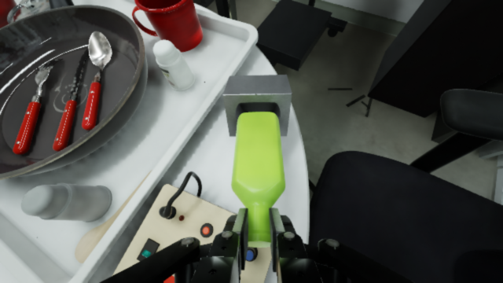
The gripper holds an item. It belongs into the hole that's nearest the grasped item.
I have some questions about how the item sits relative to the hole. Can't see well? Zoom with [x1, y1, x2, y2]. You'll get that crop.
[120, 10, 370, 260]
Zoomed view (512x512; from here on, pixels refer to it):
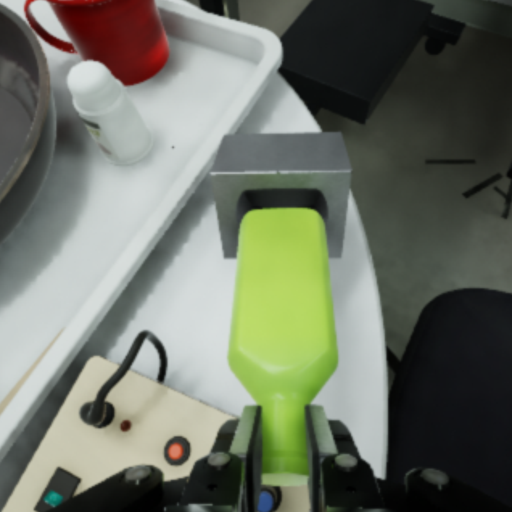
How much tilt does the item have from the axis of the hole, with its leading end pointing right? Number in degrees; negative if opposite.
-1.2
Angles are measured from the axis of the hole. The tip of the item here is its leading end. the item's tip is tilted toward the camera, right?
yes
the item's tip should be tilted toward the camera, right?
no
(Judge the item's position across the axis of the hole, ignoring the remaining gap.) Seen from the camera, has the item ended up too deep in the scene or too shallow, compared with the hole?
Too deep
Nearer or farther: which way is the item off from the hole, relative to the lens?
Farther
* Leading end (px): x=282, y=229
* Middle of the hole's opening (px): x=281, y=216
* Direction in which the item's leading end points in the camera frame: [0.02, -0.76, 0.65]
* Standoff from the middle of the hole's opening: 4.1 mm
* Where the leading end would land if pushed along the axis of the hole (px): x=282, y=224
